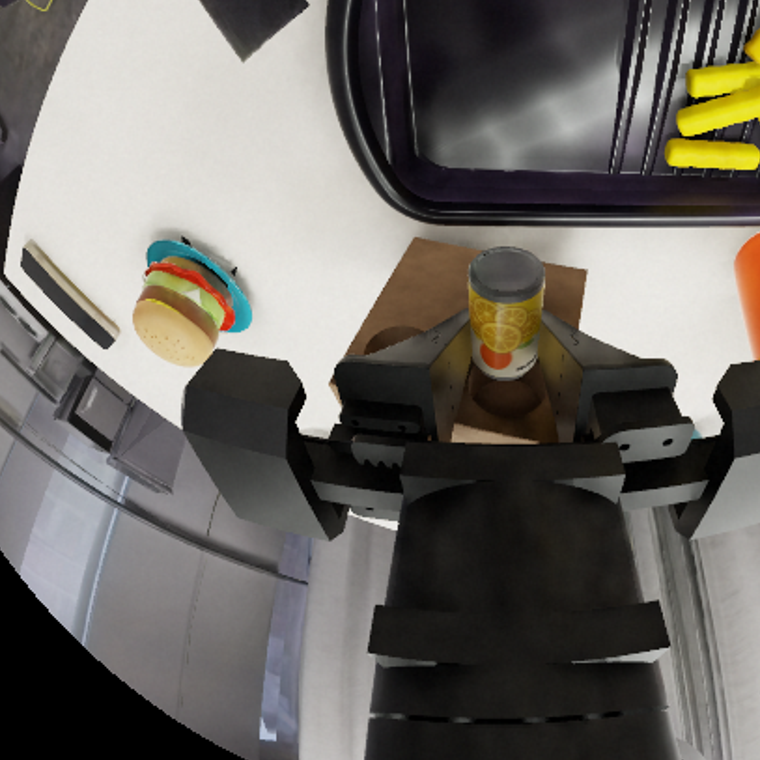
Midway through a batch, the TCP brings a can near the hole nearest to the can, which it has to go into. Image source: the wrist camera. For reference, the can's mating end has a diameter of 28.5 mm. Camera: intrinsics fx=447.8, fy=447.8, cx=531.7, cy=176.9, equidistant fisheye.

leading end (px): [504, 360]
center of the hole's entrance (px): [508, 382]
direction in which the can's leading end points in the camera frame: [-0.06, 0.88, 0.47]
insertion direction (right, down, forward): [-0.06, 0.83, 0.55]
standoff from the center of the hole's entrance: 1.6 mm
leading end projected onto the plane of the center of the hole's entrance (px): [504, 362]
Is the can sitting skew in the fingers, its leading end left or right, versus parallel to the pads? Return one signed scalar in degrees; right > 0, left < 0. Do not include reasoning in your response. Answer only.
-1
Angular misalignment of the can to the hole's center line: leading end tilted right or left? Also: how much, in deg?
0 degrees
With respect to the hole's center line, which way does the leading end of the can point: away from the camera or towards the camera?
towards
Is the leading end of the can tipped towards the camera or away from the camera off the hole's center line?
towards
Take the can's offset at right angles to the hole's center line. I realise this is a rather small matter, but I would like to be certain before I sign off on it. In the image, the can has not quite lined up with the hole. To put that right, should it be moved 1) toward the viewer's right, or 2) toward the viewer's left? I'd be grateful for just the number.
1
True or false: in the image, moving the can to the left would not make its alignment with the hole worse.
False
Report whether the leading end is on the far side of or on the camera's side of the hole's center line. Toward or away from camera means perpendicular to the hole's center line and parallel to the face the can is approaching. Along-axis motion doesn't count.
far side
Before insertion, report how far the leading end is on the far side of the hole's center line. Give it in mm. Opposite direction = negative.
10.5
